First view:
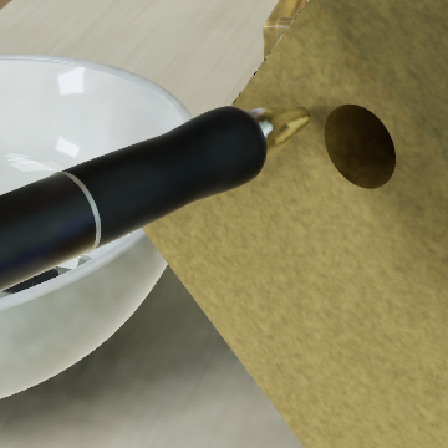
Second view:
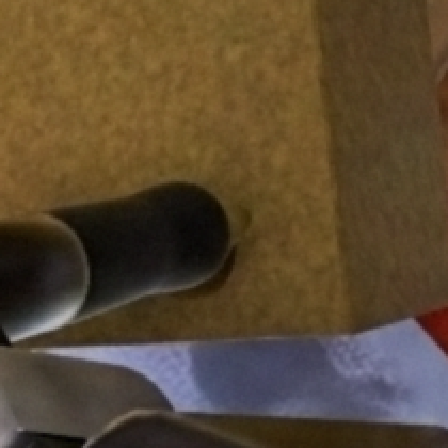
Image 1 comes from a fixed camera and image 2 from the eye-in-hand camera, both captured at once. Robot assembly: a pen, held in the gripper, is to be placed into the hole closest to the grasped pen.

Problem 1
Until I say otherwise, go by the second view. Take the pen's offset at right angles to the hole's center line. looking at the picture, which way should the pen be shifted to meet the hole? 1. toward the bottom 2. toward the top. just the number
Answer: 1
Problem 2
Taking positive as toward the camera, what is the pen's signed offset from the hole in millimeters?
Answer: +9.6 mm
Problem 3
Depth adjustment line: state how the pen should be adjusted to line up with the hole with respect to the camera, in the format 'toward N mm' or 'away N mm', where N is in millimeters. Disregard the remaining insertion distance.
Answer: away 9.6 mm
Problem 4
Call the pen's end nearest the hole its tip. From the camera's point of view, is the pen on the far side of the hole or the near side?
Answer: The near side
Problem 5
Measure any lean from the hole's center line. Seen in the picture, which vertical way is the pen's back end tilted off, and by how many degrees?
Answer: Down, 3°
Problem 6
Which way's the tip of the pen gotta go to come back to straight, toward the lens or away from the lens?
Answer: Toward
